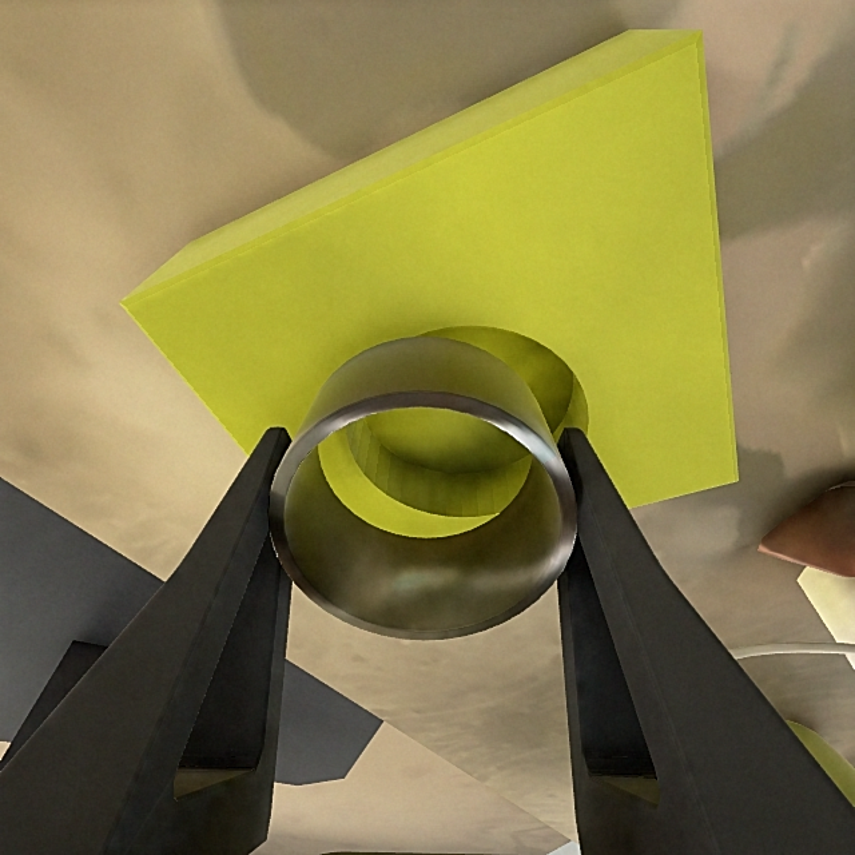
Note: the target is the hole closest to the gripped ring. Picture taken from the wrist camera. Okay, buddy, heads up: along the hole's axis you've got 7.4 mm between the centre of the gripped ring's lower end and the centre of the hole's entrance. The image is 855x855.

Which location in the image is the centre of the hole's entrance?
(466, 435)
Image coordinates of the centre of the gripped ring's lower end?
(425, 452)
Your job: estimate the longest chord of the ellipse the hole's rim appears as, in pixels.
243 px
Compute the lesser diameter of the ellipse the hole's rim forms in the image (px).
190 px
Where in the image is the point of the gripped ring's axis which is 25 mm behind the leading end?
(422, 518)
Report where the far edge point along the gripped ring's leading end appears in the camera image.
(428, 547)
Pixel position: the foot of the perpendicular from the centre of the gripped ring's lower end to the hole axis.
(467, 454)
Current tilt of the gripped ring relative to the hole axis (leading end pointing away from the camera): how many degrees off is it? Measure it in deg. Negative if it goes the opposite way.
11
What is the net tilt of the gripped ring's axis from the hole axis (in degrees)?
11°
